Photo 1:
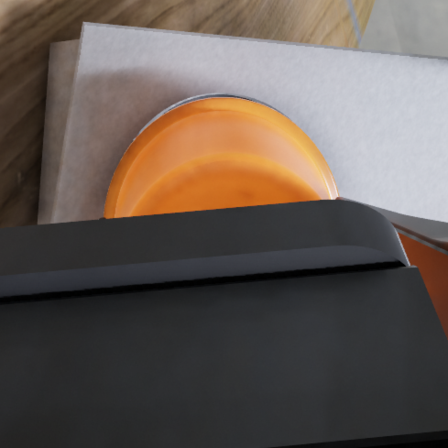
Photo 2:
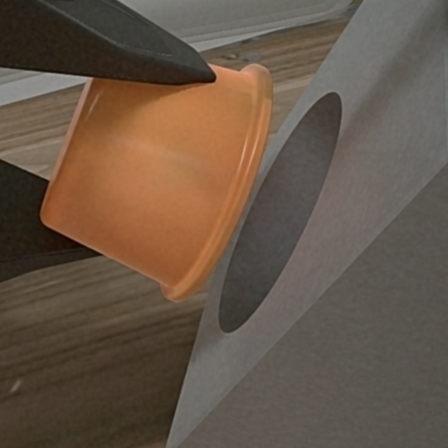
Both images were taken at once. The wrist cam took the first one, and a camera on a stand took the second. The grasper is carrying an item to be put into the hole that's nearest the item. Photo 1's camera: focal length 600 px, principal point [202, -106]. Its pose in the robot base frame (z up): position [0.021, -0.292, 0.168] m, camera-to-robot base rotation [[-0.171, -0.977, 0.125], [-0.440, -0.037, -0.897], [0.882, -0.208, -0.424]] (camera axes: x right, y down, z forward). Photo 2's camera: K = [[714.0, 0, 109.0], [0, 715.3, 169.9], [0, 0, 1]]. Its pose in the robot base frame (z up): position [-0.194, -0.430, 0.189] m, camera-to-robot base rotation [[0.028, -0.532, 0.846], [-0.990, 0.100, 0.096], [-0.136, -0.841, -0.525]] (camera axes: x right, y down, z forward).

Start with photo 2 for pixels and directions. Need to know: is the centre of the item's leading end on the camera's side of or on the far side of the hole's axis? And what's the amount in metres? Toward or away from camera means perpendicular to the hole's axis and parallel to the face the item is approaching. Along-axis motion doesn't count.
0.0003 m to the far side
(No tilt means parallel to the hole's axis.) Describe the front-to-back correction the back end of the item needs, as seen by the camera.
Leaning away from the camera
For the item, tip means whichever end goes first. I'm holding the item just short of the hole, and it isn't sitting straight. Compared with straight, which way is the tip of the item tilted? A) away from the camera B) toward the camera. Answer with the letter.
A
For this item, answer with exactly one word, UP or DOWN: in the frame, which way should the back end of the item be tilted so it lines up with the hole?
UP
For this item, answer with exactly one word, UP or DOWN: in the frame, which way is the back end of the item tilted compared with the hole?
DOWN
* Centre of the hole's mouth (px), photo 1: [221, 212]
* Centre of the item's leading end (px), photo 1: [223, 221]
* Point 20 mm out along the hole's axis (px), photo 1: [223, 225]
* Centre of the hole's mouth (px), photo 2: [275, 211]
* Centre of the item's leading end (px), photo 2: [215, 183]
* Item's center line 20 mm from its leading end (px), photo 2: [141, 156]
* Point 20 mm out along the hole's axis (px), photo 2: [202, 178]
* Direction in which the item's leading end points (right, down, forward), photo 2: [0.93, 0.34, 0.10]
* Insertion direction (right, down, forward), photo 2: [0.91, 0.41, -0.02]
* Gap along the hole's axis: 0.0164 m
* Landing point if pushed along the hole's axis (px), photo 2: [275, 210]
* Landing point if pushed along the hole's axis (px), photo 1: [221, 210]
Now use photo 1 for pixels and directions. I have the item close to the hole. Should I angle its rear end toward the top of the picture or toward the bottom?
Top
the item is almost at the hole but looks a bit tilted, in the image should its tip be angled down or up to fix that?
its tip should be angled down.
